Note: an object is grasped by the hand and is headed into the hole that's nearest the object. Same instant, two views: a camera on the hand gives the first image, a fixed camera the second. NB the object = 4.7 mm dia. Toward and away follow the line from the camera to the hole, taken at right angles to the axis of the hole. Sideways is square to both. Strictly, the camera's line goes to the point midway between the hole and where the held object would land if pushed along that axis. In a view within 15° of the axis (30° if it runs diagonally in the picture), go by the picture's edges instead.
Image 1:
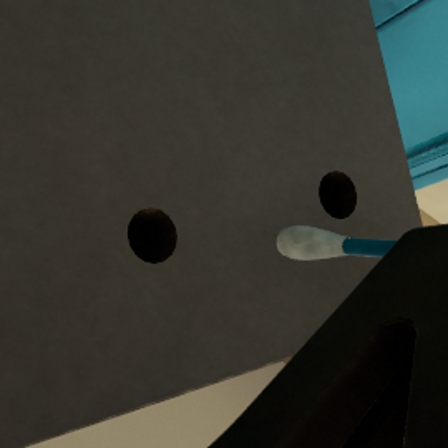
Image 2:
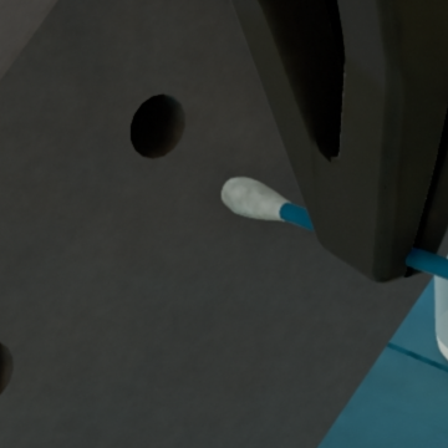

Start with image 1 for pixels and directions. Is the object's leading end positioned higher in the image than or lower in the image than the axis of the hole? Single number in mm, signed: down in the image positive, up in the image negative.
5.7

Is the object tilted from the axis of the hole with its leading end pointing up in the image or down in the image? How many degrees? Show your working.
Leading end at [281, 241]
20 mm back along its center line: [377, 248]
If it were straight, that would be at [374, 220]
The difference has a component of 27.8 px down in the image
At about 7.88 px/mm, that's 27.8 / 7.88 = 3.5 mm
Its tail end leans asin(3.5 / 20) = 10° that way, so its leading end points up in the image
Answer: up, 10°

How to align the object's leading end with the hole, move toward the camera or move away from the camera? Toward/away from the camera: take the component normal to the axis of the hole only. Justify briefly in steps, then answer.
Image 1: leading end at [281, 241], hole at [152, 235]
Image 2: leading end at [229, 191], hole at [157, 126]
Let g be the gap along the axis, d the offset away from image 1's camera, and s the offset downward in image 1
s ≈ 5.7 mm
In image 1 it looks 17.5 mm out along the axis: 0.5 g + 0.87 d - 0.03 s = 17.5
In image 2 it looks 11.8 mm out along the axis: 0.63 g - 0.16 d - 0.76 s = 11.8
Solving: g = 26.8 mm, d = 4.9 mm
Answer: toward

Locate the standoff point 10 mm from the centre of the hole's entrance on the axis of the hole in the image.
[184, 226]

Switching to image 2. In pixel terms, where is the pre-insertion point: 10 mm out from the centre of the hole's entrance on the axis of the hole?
[200, 146]

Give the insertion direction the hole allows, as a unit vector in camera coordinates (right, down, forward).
[-0.60, -0.26, 0.76]

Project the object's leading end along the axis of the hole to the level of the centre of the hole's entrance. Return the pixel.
[112, 134]

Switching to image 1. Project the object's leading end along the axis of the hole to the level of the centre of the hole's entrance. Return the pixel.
[186, 262]
